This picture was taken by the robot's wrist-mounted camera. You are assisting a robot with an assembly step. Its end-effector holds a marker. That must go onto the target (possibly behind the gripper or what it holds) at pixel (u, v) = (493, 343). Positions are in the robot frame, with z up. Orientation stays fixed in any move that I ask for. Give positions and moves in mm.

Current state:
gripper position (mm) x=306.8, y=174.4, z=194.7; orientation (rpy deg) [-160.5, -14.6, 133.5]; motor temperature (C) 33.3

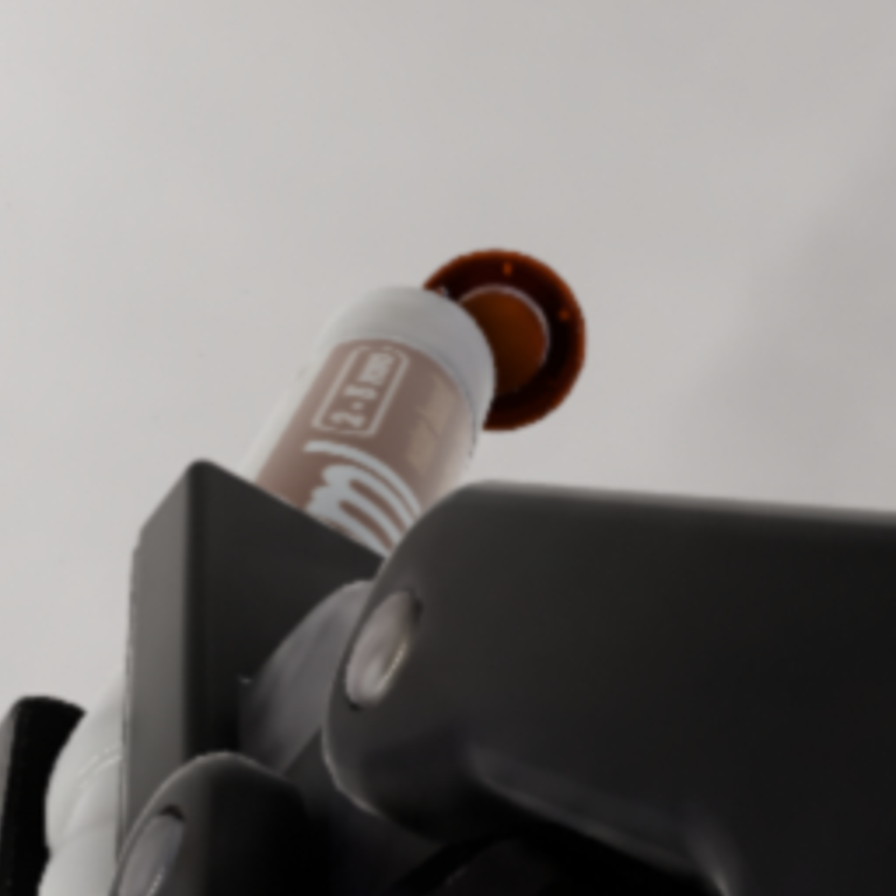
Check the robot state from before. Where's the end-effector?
x=306.8, y=174.4, z=194.7
